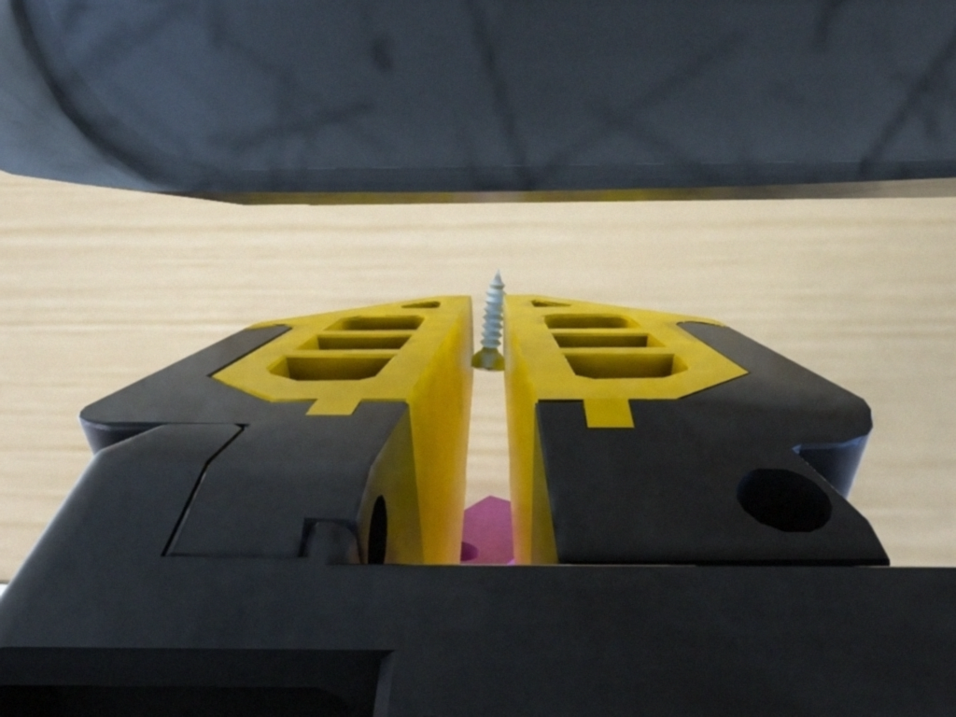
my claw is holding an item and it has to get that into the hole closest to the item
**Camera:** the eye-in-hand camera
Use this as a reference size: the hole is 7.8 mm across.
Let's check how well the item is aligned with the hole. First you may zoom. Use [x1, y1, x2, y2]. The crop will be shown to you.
[250, 230, 690, 670]
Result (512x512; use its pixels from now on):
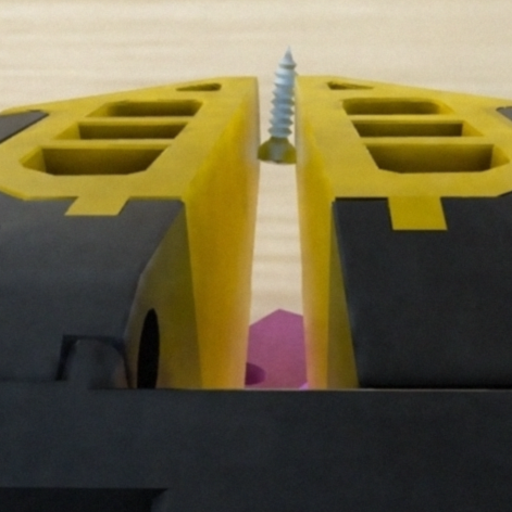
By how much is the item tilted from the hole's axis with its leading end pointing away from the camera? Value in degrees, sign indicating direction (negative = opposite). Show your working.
If it were straight, the item would be seen about 80° from end-on
It's seen about 79° from end-on
Its back end leans 80 - 79 = 1° nearer to the camera, so its leading end points further from the camera
So: 1
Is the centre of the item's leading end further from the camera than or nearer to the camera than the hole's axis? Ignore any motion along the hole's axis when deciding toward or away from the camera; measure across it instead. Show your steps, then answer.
Leading end at (276, 162), hole at (239, 372)
Gap along the axis ≈ 29.5 mm
Pushed straight in, it lands at (251, 360)
Its miss has a component of 14.0 px further from the camera
Scale that way ≈ 2.88 px/mm
Offset = 14.0 / 2.88 = 4.9 mm
So: further
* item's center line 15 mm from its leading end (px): (288, 55)
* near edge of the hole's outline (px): (237, 384)
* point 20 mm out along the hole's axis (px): (256, 235)
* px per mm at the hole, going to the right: 7.1
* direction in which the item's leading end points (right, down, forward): [-0.11, 0.98, 0.17]
